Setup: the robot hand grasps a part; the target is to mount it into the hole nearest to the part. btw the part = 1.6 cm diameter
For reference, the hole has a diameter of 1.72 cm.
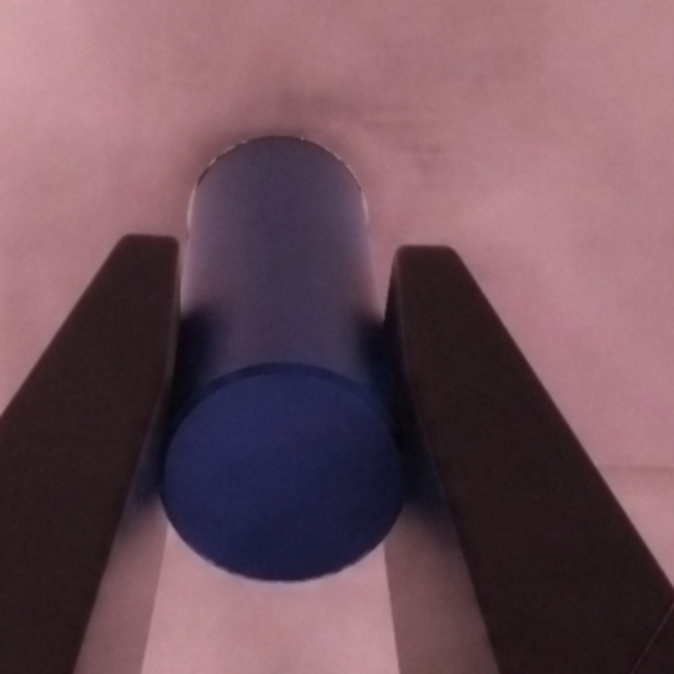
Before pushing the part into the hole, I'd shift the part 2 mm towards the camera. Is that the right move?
No. That move goes the wrong way. Move the part 2 mm away from the camera. Then push it straight in.
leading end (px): (277, 217)
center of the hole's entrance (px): (277, 224)
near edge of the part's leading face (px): (278, 134)
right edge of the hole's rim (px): (368, 225)
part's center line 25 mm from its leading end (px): (279, 323)
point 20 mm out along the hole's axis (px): (276, 299)
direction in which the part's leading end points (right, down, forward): [0.04, -0.40, 0.92]
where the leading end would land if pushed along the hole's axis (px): (278, 206)
